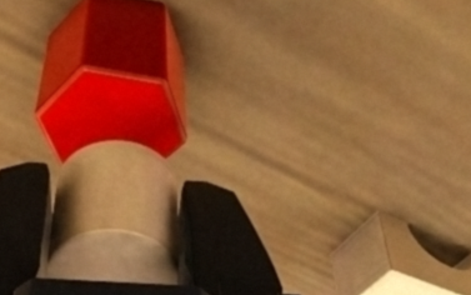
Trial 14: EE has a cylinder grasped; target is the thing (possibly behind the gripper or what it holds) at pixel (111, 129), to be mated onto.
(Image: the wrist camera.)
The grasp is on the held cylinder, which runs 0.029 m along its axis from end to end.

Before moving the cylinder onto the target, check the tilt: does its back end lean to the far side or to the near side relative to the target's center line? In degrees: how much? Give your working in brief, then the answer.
If it were straight, the cylinder would be seen about 44° from end-on
It's seen about 43° from end-on
Its back end leans 44 - 43 = 1° to the near side, so its leading end points to the far side
=> 1° to the near side
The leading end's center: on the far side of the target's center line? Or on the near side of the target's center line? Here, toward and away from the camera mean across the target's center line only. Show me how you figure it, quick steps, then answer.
Leading end at (117, 184), target at (111, 129)
Gap along the axis ≈ 26.8 mm
Pushed straight on, it lands at (121, 115)
Its miss has a component of 15.0 px to the near side
Scale that way ≈ 2.93 px/mm
Offset = 15.0 / 2.93 = 5.1 mm
=> near side
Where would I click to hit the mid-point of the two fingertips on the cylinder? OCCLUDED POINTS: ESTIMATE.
(116, 200)
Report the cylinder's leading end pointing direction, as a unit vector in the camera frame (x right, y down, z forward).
[0.03, -0.71, 0.70]
